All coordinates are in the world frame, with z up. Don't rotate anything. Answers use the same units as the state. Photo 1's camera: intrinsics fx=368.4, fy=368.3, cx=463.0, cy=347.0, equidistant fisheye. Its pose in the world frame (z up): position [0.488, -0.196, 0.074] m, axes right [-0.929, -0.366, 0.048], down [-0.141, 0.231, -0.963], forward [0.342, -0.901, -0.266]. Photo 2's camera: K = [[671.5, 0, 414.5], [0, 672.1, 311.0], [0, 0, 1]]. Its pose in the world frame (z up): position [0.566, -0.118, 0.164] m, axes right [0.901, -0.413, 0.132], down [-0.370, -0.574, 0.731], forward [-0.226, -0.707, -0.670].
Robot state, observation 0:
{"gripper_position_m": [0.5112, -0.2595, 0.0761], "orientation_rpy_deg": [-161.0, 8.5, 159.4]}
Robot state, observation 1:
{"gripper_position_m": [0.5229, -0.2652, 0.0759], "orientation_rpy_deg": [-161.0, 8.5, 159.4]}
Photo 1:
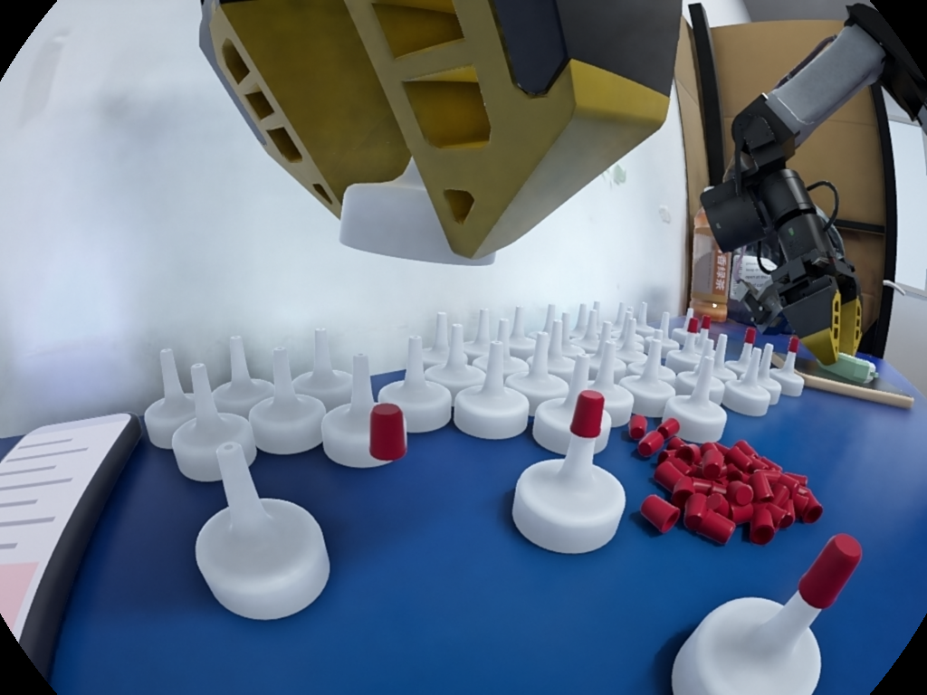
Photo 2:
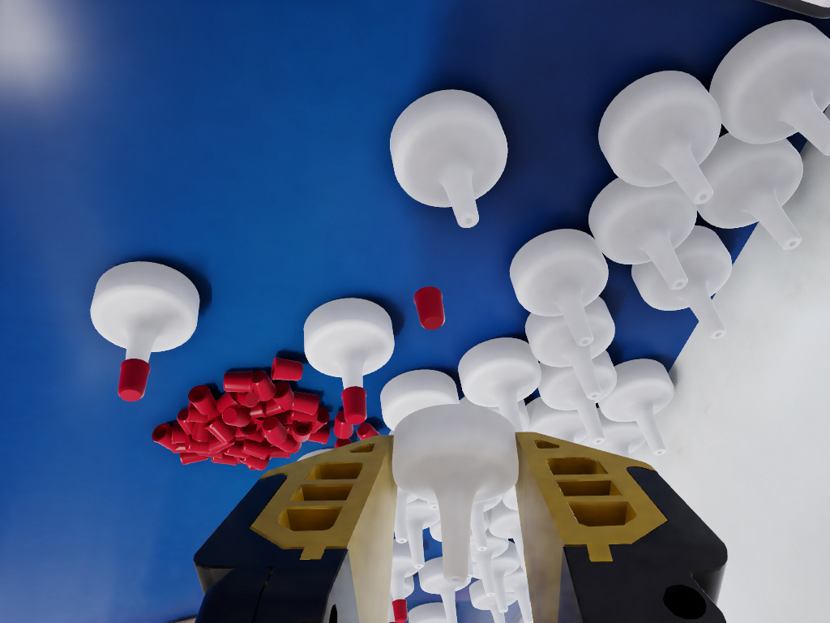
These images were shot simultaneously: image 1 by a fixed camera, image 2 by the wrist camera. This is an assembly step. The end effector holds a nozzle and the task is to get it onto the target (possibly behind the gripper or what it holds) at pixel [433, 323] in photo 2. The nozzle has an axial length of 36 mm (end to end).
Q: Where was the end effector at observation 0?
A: [0.5112, -0.2595, 0.0761]

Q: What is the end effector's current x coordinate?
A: 0.5229 m

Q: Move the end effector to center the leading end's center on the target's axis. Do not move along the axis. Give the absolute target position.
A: [0.5255, -0.2575, 0.0759]
